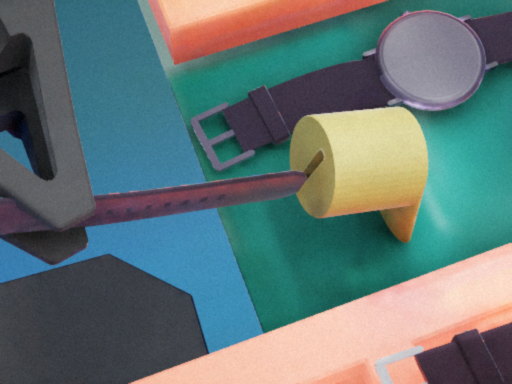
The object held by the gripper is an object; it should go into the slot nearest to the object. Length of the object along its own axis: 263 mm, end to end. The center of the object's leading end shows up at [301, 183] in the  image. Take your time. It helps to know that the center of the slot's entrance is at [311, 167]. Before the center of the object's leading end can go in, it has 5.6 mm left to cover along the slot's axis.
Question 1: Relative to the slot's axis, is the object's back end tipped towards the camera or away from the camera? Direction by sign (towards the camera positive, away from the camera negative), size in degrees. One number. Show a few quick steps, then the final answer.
Leading end at [301, 183]
50 mm back along its center line: [164, 196]
If it were straight, that would be at [165, 199]
The difference has a component of 0.9 px away from the camera
At about 0.91 px/mm, that's 0.9 / 0.91 = 1.0 mm
Its back end leans asin(1.0 / 50) = 1° that way, so its leading end points towards the camera
Answer: -1

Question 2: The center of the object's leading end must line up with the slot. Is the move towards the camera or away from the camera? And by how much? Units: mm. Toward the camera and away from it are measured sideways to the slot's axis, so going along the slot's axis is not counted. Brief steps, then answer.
Leading end at [301, 183], slot at [311, 167]
Gap along the axis ≈ 5.6 mm
Pushed straight in, it lands at [315, 181]
Its miss has a component of 2.8 px towards the camera
Scale that way ≈ 1.24 px/mm
Offset = 2.8 / 1.24 = 2.3 mm
Answer: 2.3 mm away

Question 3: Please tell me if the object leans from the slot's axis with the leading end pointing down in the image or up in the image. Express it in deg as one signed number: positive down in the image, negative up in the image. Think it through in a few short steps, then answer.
Leading end at [301, 183]
50 mm back along its center line: [164, 196]
If it were straight, that would be at [165, 199]
The difference has a component of 3.3 px up in the image
At about 3.02 px/mm, that's 3.3 / 3.02 = 1.1 mm
Its back end leans asin(1.1 / 50) = 1° that way, so its leading end points down in the image
Answer: +1

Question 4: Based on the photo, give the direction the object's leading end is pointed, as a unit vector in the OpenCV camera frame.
[0.93, -0.09, 0.37]

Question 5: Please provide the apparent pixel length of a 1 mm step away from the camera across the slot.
1.2

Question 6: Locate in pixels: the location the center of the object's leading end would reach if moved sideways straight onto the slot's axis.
[297, 168]

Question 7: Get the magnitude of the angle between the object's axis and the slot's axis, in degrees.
2
